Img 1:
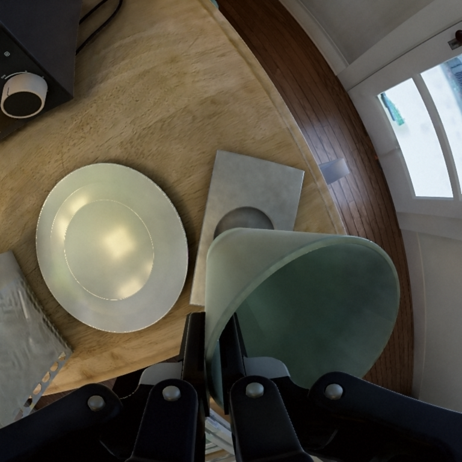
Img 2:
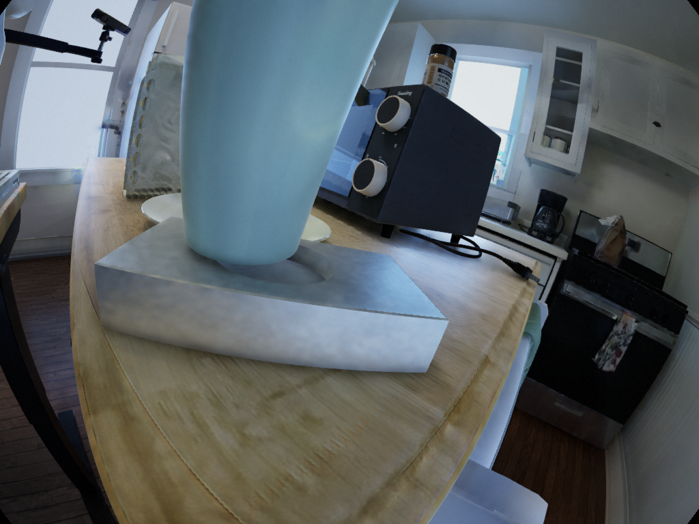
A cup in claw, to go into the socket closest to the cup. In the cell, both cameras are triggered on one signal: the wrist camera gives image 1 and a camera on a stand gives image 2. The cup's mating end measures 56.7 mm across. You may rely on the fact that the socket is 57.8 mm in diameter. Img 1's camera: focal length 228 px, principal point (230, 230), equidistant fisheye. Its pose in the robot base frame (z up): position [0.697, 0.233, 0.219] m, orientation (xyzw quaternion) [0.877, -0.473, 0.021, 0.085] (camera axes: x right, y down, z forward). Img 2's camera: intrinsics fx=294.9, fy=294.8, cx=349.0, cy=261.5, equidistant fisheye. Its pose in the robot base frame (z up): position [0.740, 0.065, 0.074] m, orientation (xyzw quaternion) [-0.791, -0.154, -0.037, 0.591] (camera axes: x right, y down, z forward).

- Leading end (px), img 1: (238, 258)
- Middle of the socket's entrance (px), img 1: (246, 239)
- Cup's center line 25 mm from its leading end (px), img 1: (246, 268)
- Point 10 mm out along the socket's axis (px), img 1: (249, 241)
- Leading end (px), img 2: (241, 238)
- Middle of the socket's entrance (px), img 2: (274, 256)
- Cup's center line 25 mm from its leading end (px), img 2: (248, 186)
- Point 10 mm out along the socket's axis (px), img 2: (277, 235)
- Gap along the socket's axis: 0.44 cm
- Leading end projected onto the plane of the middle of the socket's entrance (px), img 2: (240, 247)
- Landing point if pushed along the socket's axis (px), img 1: (237, 257)
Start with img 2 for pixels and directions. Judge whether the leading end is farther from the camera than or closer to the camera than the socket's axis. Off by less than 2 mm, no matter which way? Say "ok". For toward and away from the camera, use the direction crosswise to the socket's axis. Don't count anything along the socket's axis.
Farther
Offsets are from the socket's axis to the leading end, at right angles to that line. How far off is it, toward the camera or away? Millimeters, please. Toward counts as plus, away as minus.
-6.0 mm
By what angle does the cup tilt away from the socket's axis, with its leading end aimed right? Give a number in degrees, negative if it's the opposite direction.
1
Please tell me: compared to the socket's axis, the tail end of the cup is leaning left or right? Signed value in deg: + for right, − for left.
-1
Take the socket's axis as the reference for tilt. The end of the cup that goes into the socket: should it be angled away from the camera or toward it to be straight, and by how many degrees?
Toward the camera, 6°
